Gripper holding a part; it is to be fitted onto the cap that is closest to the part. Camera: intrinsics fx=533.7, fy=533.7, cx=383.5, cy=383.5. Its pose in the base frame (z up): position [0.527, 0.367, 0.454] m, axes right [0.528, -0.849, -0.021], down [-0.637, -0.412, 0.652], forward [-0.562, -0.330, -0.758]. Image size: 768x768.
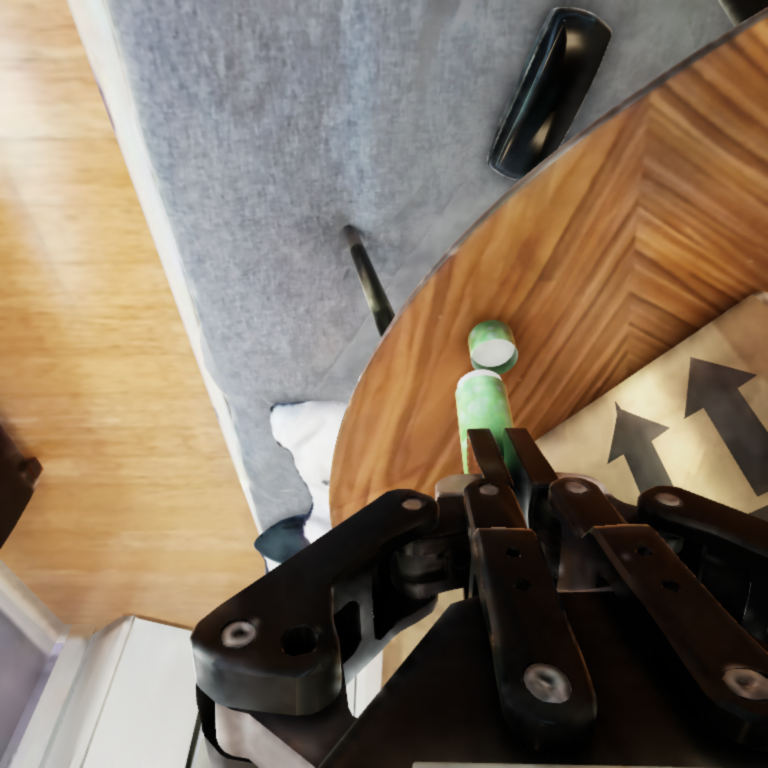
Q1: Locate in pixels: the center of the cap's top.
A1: (492, 350)
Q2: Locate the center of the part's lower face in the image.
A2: (479, 382)
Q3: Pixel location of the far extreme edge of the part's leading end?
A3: (482, 396)
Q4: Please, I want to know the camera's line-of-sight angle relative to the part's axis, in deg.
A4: 49°
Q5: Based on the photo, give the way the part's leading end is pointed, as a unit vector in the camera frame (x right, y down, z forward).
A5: [0.00, -0.74, 0.67]
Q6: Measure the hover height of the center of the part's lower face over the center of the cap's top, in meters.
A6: 0.022 m
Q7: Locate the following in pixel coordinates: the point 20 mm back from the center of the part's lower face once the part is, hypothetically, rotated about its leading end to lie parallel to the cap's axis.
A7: (485, 421)
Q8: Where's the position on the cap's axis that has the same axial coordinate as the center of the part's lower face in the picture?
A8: (501, 387)
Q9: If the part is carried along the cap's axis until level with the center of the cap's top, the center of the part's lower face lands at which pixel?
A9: (472, 346)
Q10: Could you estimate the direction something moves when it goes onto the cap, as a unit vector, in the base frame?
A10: [0.00, 0.00, -1.00]
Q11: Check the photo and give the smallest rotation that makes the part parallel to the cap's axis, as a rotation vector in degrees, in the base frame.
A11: [-5, 6, 0]
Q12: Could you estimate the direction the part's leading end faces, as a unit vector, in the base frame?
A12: [0.10, 0.09, -0.99]
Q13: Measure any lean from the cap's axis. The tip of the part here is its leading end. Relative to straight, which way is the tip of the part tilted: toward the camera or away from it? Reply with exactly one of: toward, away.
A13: toward
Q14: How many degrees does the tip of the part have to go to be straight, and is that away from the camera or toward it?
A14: 8°, away from the camera
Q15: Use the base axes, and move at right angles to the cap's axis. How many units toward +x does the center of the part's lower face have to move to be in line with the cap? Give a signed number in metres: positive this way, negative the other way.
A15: 0.003
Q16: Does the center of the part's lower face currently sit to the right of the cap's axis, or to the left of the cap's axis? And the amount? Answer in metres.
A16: left, 0.007 m
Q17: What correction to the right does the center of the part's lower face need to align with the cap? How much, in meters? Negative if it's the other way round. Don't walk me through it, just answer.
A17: 0.007
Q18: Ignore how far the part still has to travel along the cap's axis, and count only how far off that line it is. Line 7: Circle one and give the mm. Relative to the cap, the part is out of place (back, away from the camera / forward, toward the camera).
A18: Forward, toward the camera, 4 mm
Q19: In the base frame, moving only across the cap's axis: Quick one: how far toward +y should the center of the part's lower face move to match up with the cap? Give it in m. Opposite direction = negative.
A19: -0.008
